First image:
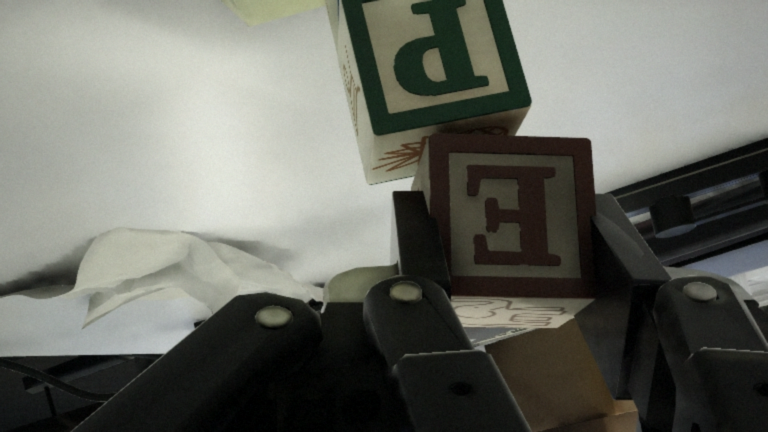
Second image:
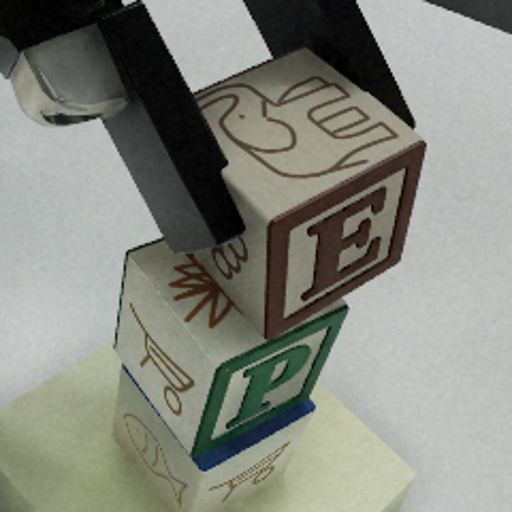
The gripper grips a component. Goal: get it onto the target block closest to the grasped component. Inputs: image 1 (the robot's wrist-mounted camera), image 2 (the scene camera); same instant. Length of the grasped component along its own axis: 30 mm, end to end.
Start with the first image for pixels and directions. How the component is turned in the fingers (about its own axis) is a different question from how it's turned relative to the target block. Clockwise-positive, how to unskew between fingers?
-2°
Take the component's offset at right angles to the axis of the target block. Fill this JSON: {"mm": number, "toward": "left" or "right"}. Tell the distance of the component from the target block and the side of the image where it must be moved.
{"mm": 8.5, "toward": "left"}
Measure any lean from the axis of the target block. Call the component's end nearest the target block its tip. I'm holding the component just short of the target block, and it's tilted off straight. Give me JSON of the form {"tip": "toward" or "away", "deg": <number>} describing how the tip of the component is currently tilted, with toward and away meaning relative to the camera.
{"tip": "away", "deg": 4}
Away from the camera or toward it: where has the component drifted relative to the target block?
Away from it
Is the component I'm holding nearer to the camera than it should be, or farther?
It's farther than it should be.
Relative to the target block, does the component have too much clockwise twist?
Yes.
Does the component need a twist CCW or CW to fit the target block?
It needs a 2° twist CCW.
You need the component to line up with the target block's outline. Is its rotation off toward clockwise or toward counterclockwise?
It's off toward clockwise.
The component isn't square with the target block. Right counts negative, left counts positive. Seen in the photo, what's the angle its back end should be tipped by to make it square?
-12°
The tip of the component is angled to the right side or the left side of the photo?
It is angled to the right side.
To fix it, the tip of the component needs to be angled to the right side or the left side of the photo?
It needs to be angled to the left side.
